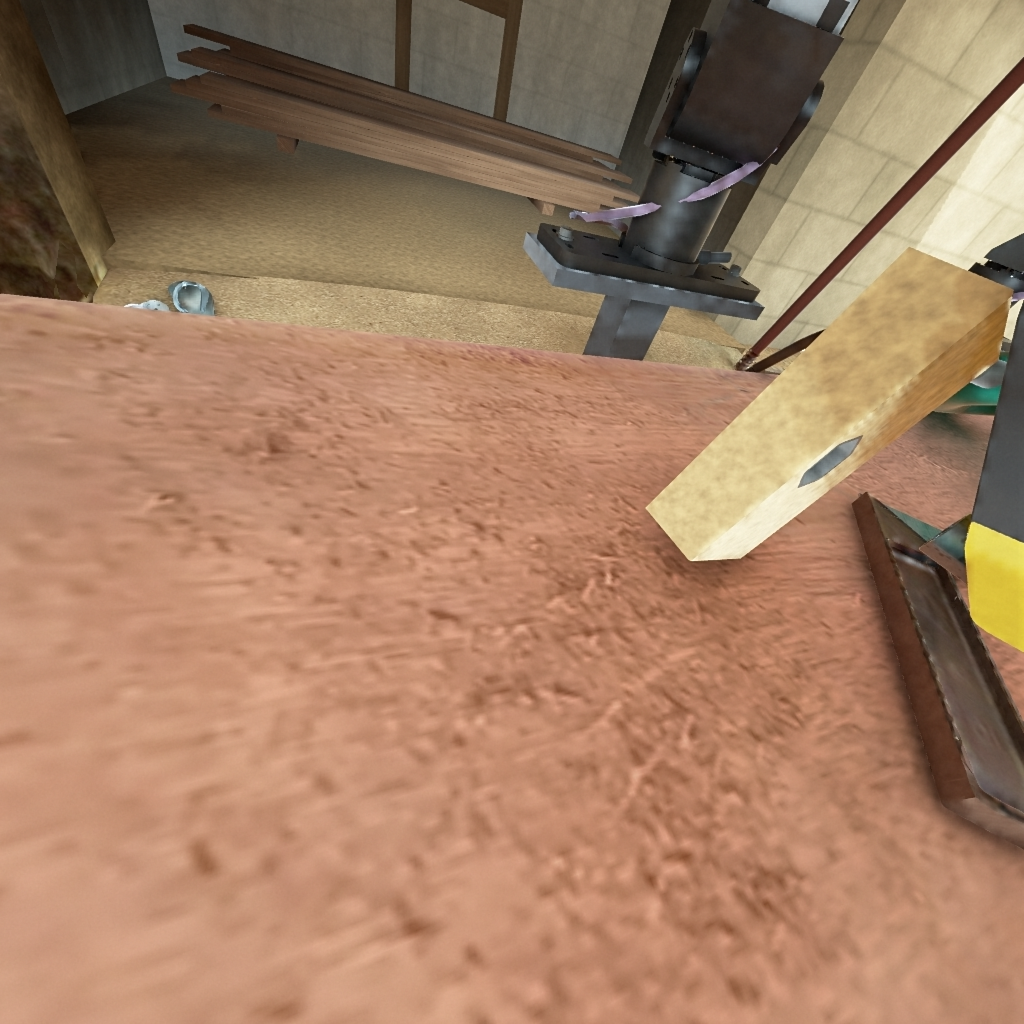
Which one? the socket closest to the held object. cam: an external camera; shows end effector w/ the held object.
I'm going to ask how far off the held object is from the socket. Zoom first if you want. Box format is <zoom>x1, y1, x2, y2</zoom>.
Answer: <zoom>720, 360, 970, 610</zoom>
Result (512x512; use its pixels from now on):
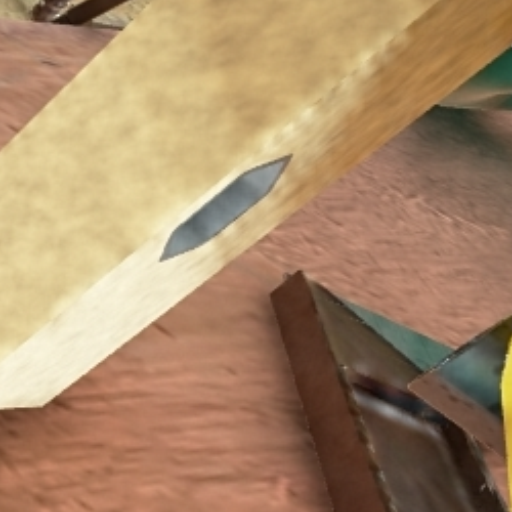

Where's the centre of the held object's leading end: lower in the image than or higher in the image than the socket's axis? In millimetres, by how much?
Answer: higher, 3.5 mm

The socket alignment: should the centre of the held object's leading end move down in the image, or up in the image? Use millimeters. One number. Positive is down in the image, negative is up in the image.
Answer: 3.5

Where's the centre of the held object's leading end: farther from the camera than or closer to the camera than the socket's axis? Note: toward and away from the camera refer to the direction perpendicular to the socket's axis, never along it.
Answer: farther

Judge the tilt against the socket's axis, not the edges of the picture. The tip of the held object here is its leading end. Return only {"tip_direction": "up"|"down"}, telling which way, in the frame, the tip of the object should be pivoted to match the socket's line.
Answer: {"tip_direction": "up"}
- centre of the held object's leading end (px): (457, 350)
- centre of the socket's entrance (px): (222, 210)

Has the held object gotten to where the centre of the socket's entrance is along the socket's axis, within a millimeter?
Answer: no
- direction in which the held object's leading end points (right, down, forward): [-0.51, -0.70, 0.51]

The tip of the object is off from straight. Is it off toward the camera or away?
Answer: toward

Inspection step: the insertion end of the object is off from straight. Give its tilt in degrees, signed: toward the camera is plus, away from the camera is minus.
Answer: 4°
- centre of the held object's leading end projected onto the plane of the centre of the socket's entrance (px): (262, 202)
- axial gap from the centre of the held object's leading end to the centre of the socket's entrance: 26.0 mm
